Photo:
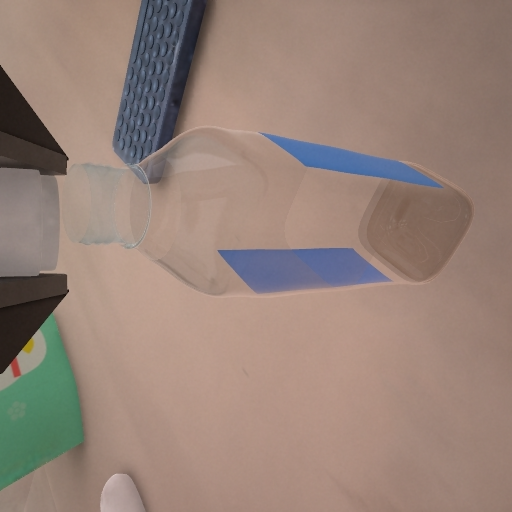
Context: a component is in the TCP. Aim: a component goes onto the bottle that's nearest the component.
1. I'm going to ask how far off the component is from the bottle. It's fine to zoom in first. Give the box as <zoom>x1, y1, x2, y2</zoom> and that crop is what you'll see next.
<zoom>0, 120, 230, 350</zoom>
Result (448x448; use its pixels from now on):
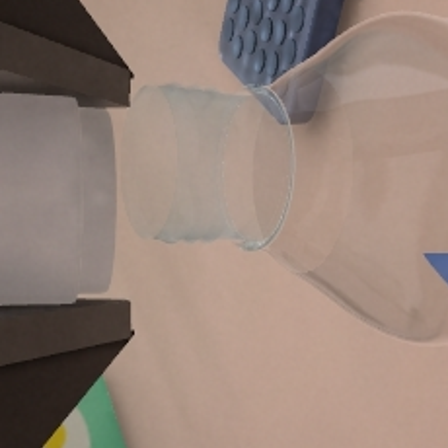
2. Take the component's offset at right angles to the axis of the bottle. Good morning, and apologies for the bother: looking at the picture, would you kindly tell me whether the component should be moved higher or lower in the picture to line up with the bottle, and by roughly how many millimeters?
Higher, by 6.5 mm
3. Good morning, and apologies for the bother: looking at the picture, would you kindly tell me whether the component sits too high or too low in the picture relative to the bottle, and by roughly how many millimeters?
Too low, by 6.5 mm
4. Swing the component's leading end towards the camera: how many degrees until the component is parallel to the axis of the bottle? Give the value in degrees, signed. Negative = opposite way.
-12.5
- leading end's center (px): [106, 201]
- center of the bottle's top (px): [159, 163]
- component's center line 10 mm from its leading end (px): [36, 199]
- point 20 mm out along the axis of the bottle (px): [27, 156]
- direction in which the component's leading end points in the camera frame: [0.88, 0.00, 0.47]
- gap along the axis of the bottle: 8.6 mm
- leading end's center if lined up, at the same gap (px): [106, 160]
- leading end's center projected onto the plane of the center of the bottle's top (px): [160, 202]
